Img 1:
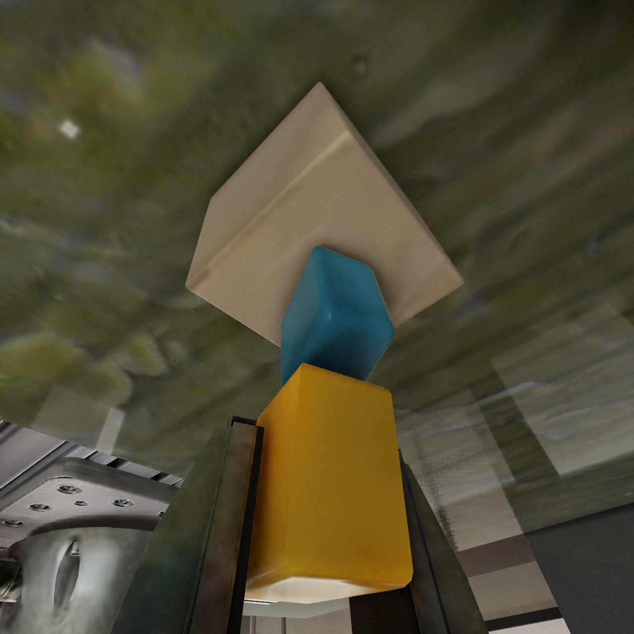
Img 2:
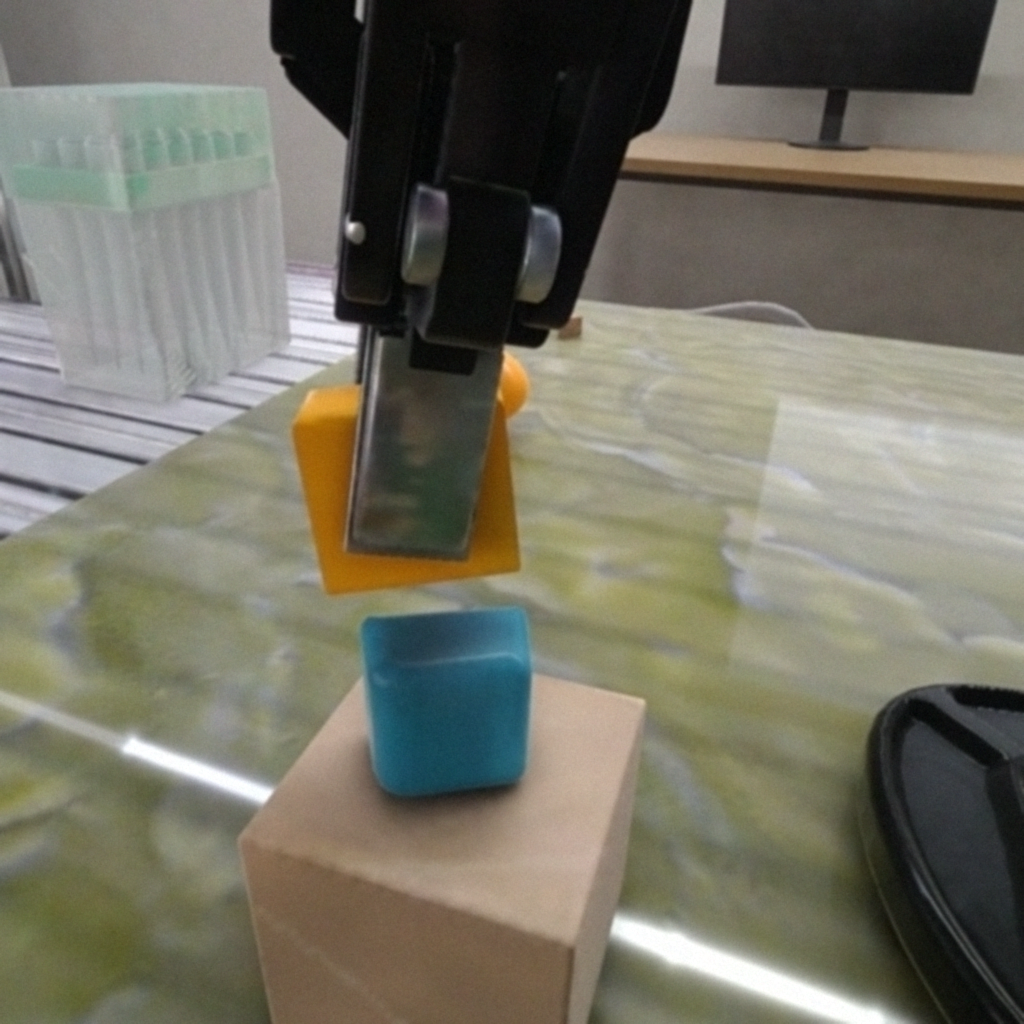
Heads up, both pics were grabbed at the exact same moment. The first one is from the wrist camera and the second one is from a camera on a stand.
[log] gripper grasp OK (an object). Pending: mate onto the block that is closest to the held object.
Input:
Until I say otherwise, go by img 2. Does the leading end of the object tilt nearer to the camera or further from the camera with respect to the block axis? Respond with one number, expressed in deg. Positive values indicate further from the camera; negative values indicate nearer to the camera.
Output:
-6
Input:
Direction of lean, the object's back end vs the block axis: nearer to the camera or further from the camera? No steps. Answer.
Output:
further
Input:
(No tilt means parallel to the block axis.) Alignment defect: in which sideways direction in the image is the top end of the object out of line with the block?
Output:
Left
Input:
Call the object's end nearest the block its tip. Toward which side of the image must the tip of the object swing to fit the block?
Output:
Left
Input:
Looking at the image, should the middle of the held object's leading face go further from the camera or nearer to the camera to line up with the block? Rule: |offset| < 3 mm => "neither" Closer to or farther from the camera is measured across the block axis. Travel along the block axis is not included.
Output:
nearer
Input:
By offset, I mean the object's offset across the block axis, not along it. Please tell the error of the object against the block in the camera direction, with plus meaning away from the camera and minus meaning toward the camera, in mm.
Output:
+7.6 mm
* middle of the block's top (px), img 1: (340, 366)
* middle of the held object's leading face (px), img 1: (309, 409)
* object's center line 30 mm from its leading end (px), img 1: (299, 581)
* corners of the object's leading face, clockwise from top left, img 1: (297, 356), (389, 384), (318, 447), (245, 430)
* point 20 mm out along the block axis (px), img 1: (355, 444)
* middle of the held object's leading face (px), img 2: (425, 562)
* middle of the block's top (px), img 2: (448, 637)
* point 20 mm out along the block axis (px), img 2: (447, 539)
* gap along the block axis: 10.9 mm
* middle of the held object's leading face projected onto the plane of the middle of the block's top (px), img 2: (427, 612)
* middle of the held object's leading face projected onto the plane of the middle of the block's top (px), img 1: (305, 370)
